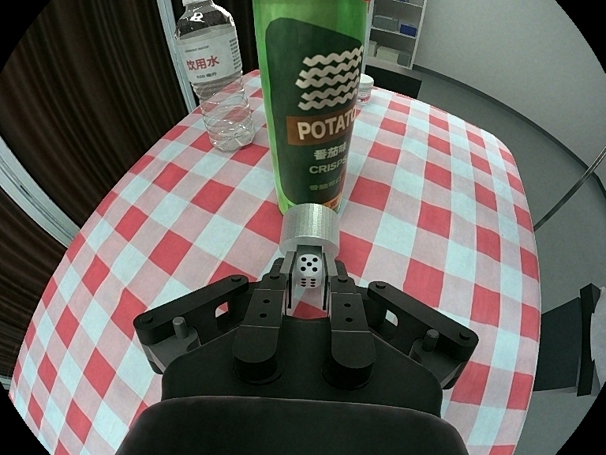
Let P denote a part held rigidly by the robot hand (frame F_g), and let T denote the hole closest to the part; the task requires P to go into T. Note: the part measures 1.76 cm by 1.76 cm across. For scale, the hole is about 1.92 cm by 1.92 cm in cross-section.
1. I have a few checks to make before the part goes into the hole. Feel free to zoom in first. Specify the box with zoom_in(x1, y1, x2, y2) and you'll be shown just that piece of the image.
zoom_in(260, 210, 360, 310)
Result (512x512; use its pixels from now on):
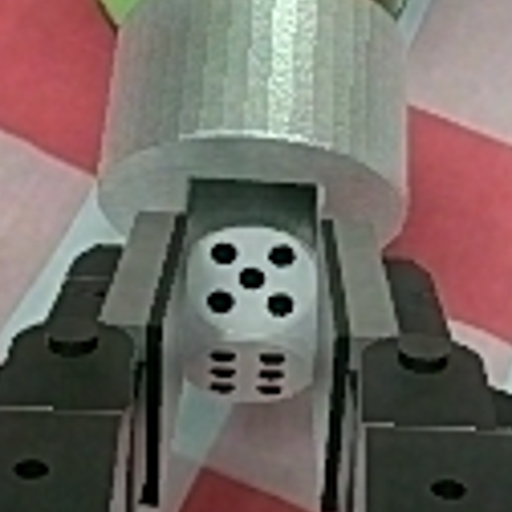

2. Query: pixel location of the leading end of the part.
[253, 260]

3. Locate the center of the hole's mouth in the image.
[250, 213]

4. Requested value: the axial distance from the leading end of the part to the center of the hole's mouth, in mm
6.3 mm

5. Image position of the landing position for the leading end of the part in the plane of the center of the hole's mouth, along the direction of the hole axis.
[255, 219]

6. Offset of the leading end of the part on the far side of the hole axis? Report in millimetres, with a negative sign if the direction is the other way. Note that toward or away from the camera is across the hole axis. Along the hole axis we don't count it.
1.7

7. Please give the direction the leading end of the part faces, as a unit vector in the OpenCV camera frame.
[0.06, -0.74, 0.67]

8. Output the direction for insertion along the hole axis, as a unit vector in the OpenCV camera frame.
[0.07, -0.84, 0.53]

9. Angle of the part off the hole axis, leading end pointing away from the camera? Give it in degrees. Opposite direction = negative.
10

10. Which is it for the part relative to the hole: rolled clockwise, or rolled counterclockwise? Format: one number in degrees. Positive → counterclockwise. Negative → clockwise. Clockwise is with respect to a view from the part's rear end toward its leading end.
0
